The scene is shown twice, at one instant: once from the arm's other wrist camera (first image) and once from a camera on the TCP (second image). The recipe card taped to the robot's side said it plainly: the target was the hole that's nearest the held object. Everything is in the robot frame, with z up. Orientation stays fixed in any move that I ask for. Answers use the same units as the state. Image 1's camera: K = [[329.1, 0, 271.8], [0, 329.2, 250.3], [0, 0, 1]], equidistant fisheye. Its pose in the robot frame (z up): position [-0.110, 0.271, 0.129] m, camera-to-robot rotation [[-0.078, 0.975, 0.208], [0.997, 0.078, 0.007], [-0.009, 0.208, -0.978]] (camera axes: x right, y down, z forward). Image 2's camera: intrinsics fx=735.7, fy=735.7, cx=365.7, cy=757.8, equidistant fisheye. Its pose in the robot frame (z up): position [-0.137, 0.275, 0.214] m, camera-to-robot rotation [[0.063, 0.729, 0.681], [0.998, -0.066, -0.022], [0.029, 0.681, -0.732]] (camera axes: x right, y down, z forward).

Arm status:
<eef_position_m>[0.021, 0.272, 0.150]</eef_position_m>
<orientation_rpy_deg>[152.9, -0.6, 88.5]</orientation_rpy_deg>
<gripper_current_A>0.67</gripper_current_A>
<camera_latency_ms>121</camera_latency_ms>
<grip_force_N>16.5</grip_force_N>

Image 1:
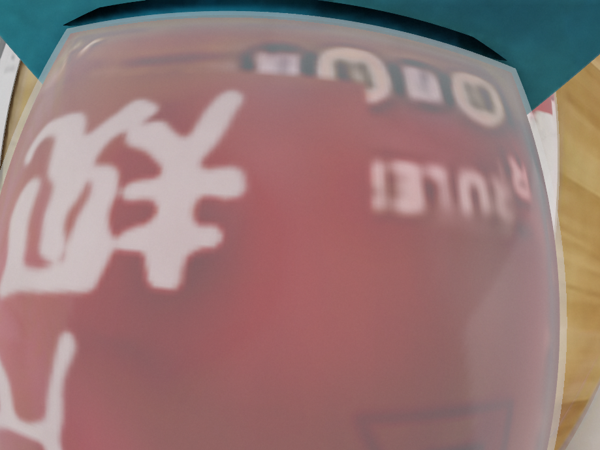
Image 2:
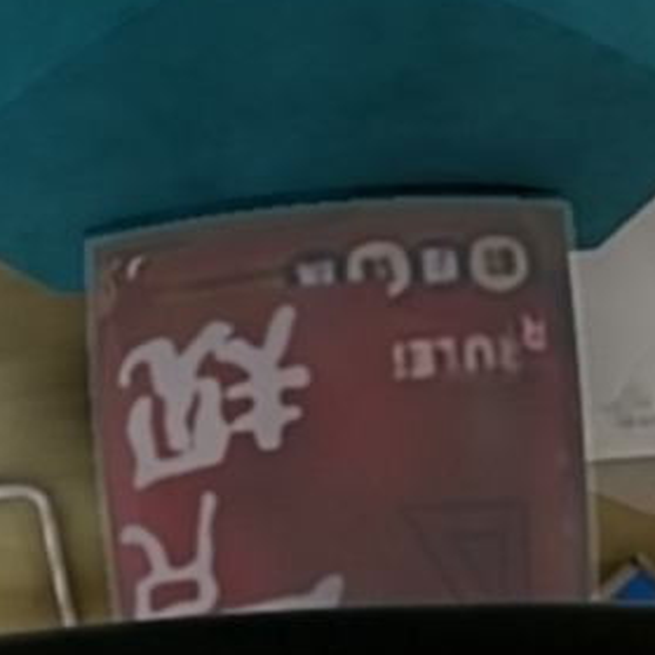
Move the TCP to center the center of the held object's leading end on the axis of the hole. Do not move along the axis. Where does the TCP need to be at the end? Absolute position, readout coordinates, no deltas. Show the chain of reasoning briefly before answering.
Now at [0.021, 0.272, 0.150]
Move by [0.000, -0.002, 0.000]
x: 0.021 + 0.000 = 0.021
y: 0.272 - 0.002 = 0.270
z: 0.150 + 0.000 = 0.150
Answer: [0.021, 0.270, 0.150]
